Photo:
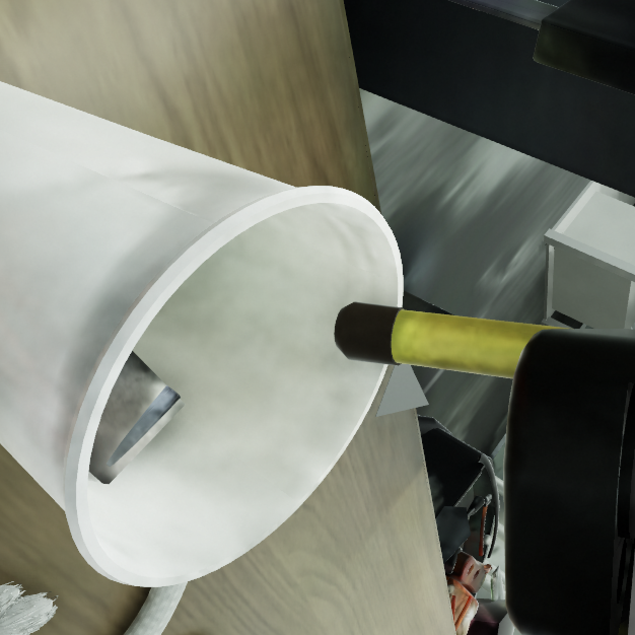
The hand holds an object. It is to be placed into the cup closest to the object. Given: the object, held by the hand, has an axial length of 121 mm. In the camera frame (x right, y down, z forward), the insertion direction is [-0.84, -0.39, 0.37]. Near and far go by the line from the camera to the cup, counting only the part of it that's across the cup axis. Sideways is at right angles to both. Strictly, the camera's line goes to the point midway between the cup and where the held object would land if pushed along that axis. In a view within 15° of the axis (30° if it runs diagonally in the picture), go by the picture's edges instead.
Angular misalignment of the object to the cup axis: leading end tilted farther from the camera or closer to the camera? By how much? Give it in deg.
Closer, 3 deg
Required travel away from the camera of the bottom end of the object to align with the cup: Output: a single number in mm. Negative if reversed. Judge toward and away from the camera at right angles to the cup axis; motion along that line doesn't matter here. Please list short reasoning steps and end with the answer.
Leading end at (341, 330), cup at (269, 393)
Gap along the axis ≈ 1.8 mm
Pushed straight in, it lands at (335, 327)
Its miss has a component of 22.2 px farther from the camera
Scale that way ≈ 2.43 px/mm
Offset = 22.2 / 2.43 = 9.1 mm
Answer: -9.1
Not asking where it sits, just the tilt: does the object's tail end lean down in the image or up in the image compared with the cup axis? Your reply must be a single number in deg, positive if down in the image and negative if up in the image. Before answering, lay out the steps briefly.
Leading end at (341, 330)
30 mm back along its center line: (477, 351)
If it were straight, that would be at (459, 394)
The difference has a component of 46.7 px up in the image
At about 4.99 px/mm, that's 46.7 / 4.99 = 9.4 mm
Its tail end leans asin(9.4 / 30) = 18° that way, so its leading end points down in the image
Answer: -18
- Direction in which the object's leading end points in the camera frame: [-0.96, -0.12, 0.25]
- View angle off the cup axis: 60 deg
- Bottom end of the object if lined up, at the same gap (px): (276, 397)
